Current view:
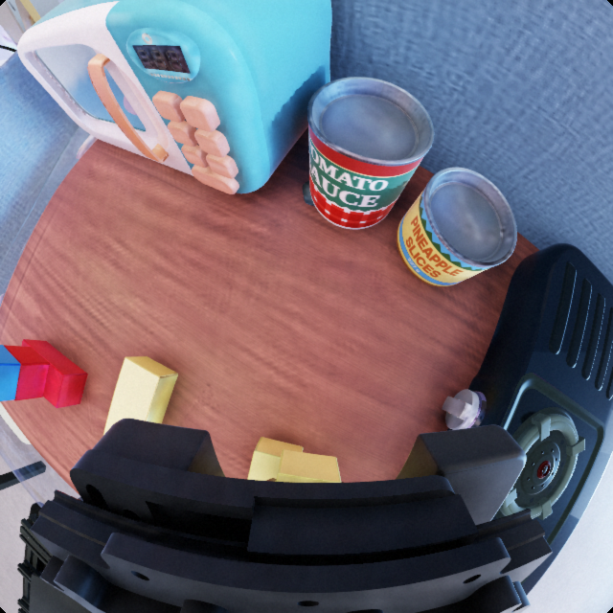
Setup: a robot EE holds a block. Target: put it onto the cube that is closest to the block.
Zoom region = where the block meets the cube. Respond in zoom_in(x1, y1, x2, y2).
zoom_in(210, 380, 390, 560)
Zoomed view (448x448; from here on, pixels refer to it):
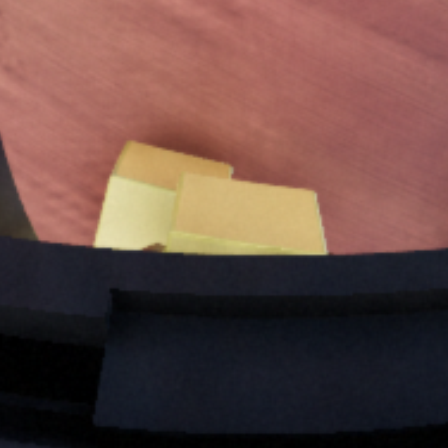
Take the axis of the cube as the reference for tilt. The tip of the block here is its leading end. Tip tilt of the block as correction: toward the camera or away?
As correction, the tip should be tilted 4.5° away from the camera.
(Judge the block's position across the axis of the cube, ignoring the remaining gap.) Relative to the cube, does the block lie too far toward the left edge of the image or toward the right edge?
It lies too far toward the right edge.
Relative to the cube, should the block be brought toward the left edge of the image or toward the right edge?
It should be brought toward the left edge.
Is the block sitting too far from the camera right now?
No
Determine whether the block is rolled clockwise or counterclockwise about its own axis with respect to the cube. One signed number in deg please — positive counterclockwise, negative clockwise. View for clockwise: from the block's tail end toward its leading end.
3.7
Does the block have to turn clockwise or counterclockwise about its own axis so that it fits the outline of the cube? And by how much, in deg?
3.7 degrees clockwise
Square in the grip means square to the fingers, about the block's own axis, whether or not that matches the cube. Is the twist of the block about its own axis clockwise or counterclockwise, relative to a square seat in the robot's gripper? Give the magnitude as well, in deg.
8.1 degrees clockwise
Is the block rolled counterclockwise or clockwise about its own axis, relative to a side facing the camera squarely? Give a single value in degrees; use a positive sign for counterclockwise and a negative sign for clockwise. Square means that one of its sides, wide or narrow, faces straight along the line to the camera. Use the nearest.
-9.4
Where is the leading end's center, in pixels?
(236, 234)
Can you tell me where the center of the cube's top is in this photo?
(156, 243)
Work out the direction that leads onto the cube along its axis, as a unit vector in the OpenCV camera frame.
[-0.01, 0.14, 0.99]
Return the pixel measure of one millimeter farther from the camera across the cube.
3.6
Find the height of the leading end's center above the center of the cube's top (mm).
5.3
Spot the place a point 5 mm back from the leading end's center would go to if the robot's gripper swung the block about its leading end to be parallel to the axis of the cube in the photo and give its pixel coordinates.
(236, 243)
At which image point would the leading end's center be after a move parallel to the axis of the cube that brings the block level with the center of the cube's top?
(236, 225)
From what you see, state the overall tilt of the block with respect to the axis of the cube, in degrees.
4.5
